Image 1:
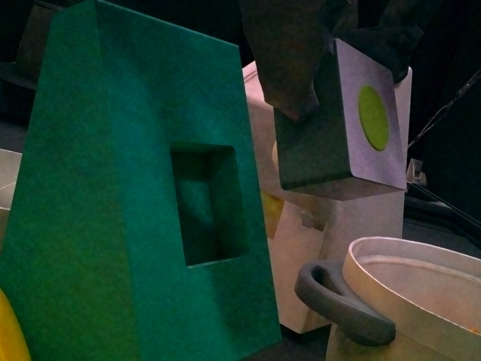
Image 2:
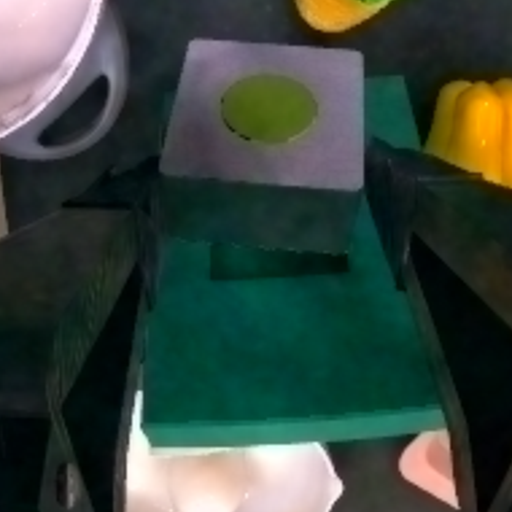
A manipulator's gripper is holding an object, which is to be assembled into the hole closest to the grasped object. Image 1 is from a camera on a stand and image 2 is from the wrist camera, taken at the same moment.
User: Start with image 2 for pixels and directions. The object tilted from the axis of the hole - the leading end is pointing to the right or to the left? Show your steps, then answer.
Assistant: Leading end at (265, 176)
20 mm back along its center line: (268, 111)
If it were straight, that would be at (260, 110)
The difference has a component of 7.6 px to the right
At about 5.21 px/mm, that's 7.6 / 5.21 = 1.5 mm
Its tail end leans asin(1.5 / 20) = 4° that way, so its leading end points to the left
So: Left
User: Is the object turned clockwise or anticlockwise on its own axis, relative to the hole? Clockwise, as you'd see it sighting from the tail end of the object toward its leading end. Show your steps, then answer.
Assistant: Across its leading end, its midline runs from (180, 168) to (352, 183)
Matched to the hole, that would run from (179, 177) to (351, 174)
So it's rolled about 8° clockwise
So: Clockwise
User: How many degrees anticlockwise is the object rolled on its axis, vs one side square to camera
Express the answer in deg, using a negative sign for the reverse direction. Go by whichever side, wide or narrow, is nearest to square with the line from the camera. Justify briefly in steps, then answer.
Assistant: Across its leading end, its midline runs from (180, 168) to (352, 183)
Square to the camera, that would run from (180, 172) to (351, 179)
So it's rolled about 3° clockwise
So: -3
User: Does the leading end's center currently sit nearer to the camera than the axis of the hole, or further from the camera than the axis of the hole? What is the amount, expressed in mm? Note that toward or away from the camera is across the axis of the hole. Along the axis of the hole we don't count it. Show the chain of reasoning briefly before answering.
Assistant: Image 2: leading end at (265, 176), hole at (276, 216)
Image 1: leading end at (307, 134), hole at (212, 202)
Let g be the gap along the axis, d the offset away from image 2's camera, and s the offset to the right in image 2
s ≈ -1.7 mm
In image 2 it looks 8.6 mm out along the axis: 0.59 g + 0.81 d + 0.01 s = 8.6
In image 1 it looks 30.8 mm out along the axis: 0.84 g - 0.03 d - 0.54 s = 30.8
Solving: g = 35.0 mm, d = -14.9 mm
So: 14.9 mm nearer
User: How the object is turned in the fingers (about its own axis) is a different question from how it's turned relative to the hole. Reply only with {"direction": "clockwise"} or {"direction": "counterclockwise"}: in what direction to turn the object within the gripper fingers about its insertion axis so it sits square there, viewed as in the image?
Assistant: {"direction": "counterclockwise"}
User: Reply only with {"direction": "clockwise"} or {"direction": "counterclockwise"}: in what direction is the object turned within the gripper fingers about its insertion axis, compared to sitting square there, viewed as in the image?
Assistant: {"direction": "clockwise"}
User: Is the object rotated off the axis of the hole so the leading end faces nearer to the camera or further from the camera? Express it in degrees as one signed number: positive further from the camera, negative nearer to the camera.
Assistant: 1
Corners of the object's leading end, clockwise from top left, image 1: (267, 58), (330, 88), (343, 202), (279, 190)
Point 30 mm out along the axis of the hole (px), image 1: (297, 187)
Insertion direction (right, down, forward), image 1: [-0.85, 0.16, 0.50]
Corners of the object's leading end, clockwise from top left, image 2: (194, 107), (352, 119), (350, 256), (165, 240)
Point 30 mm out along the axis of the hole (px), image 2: (271, 140)
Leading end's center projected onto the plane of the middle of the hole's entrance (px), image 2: (272, 264)
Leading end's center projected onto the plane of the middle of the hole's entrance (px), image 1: (208, 156)
